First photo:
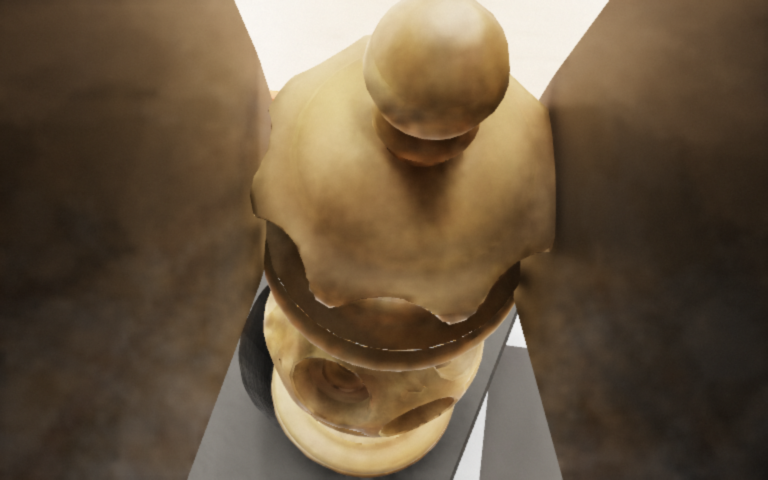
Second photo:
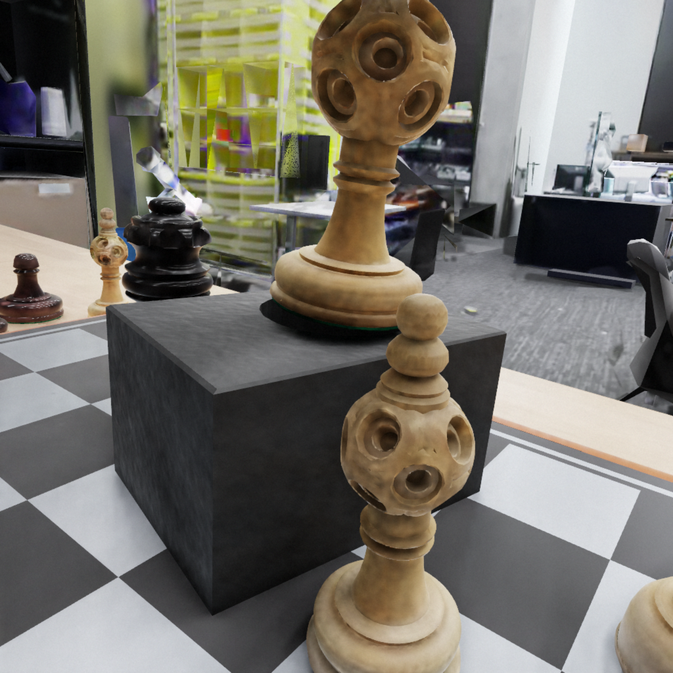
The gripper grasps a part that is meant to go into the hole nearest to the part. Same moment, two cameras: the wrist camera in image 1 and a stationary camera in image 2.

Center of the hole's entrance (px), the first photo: (336, 346)
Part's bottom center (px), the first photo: (364, 382)
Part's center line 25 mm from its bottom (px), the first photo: (367, 357)
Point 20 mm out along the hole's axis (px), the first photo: (326, 324)
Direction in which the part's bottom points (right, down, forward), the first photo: [-0.04, 0.33, 0.94]
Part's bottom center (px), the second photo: (344, 305)
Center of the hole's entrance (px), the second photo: (337, 311)
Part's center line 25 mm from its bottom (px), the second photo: (360, 202)
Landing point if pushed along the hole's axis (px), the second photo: (342, 323)
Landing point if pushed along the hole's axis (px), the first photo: (365, 386)
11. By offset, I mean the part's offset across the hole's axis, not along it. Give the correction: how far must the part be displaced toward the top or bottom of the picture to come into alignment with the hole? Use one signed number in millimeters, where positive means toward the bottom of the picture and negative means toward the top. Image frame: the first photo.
-8.3 mm
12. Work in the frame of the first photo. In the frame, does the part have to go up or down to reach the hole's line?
It has to go up in the frame.
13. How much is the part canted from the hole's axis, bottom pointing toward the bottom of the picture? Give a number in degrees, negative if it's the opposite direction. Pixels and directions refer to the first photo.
1
